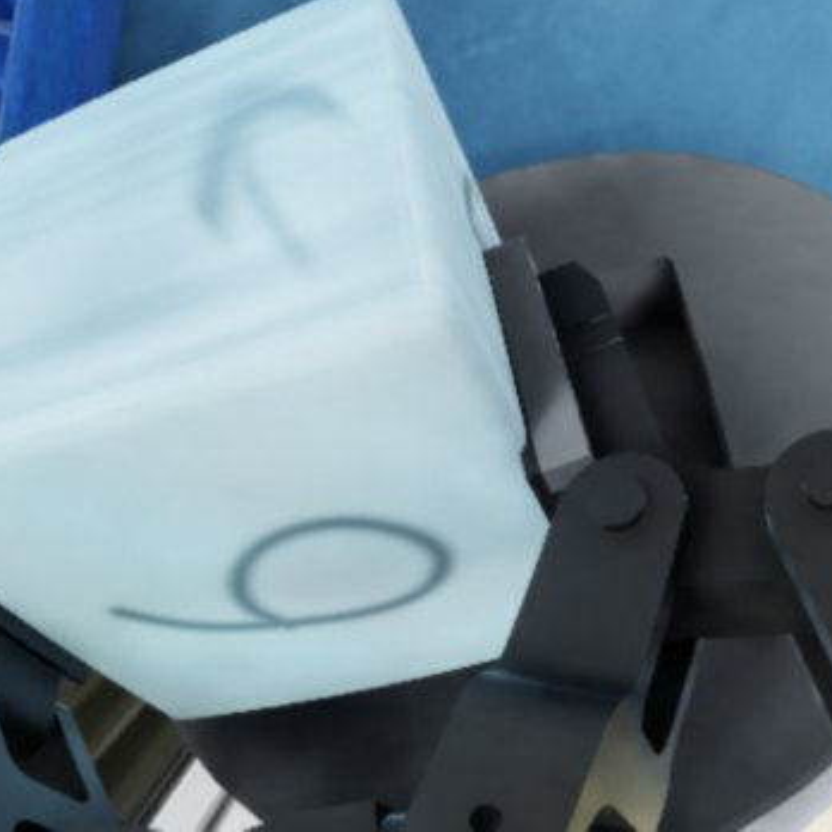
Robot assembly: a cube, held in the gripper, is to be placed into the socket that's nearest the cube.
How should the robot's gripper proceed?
Turn the cube 7° clockwise, as seen from its rear end. Shift the cube 29 mm right and 8 mm farther from the camera. Then guide it straight in.
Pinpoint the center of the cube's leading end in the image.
(366, 500)
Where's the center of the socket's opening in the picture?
(521, 436)
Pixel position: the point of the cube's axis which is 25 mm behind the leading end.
(303, 416)
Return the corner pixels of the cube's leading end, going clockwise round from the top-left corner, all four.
(200, 403), (520, 295), (614, 628), (177, 724)
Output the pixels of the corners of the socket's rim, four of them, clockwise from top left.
(353, 341), (669, 253), (757, 558), (329, 641)
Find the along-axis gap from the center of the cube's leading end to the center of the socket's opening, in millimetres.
16
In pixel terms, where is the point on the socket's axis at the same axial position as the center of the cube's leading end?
(498, 386)
